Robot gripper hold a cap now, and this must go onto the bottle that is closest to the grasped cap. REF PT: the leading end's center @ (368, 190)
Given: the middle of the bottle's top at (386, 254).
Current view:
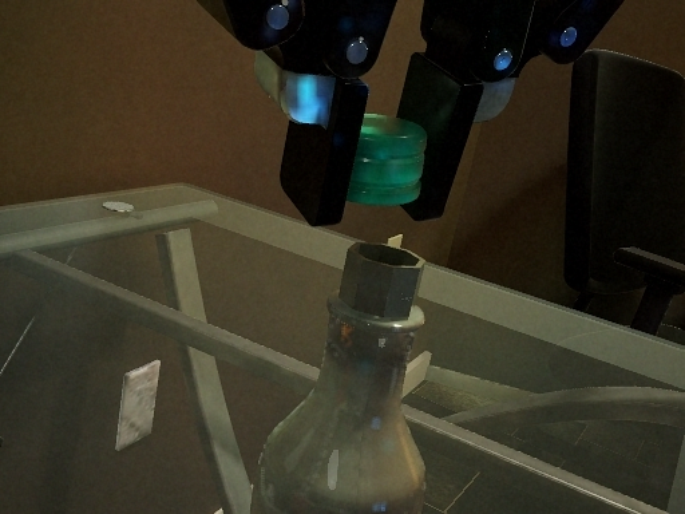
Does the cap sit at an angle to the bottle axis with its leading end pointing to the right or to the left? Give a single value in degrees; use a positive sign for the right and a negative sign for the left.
4
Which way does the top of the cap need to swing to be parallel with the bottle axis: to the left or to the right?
right
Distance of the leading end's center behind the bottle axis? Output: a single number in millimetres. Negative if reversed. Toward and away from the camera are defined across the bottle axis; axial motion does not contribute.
-1.7
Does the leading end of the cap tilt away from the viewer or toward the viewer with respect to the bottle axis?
away
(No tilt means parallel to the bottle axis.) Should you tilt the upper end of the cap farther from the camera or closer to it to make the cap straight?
farther
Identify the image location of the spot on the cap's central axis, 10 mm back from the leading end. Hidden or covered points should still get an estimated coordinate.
(372, 151)
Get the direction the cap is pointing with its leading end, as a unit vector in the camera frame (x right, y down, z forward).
[-0.11, 0.92, 0.37]
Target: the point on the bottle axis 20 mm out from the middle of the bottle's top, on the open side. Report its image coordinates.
(402, 179)
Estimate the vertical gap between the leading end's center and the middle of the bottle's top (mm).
16.1
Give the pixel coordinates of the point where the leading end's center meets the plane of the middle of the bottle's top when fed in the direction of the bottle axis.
(356, 250)
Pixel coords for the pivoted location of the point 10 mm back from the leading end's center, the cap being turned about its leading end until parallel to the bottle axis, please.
(375, 151)
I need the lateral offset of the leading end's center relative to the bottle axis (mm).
8.2
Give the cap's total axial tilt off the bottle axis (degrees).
6
